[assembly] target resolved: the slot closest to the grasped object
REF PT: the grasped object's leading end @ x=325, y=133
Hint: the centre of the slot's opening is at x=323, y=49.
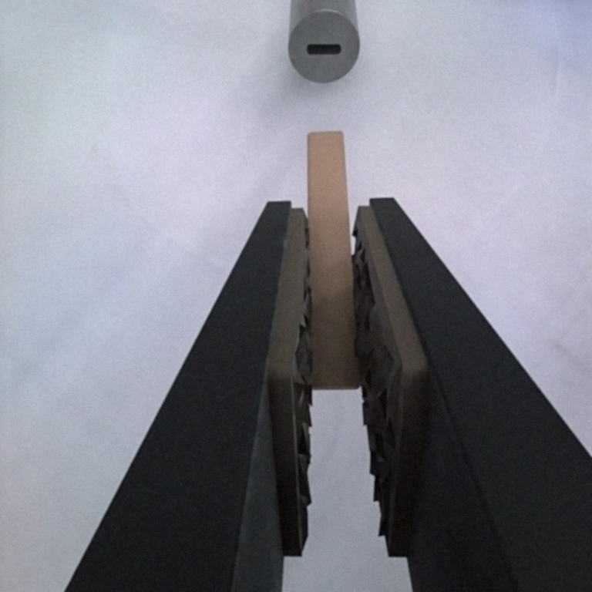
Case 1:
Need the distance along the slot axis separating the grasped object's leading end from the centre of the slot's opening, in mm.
29.5
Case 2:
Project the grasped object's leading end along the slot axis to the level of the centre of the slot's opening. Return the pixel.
x=323, y=67
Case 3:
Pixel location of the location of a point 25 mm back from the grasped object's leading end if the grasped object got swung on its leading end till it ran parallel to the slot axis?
x=327, y=207
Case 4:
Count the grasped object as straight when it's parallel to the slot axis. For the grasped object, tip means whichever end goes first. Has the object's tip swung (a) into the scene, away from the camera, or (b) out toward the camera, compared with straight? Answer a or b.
b
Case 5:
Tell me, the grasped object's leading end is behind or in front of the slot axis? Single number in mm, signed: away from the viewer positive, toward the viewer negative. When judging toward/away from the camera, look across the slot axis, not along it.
4.9
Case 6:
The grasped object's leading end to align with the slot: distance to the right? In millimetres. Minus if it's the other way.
0.2
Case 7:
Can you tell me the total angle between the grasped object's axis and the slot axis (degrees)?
3
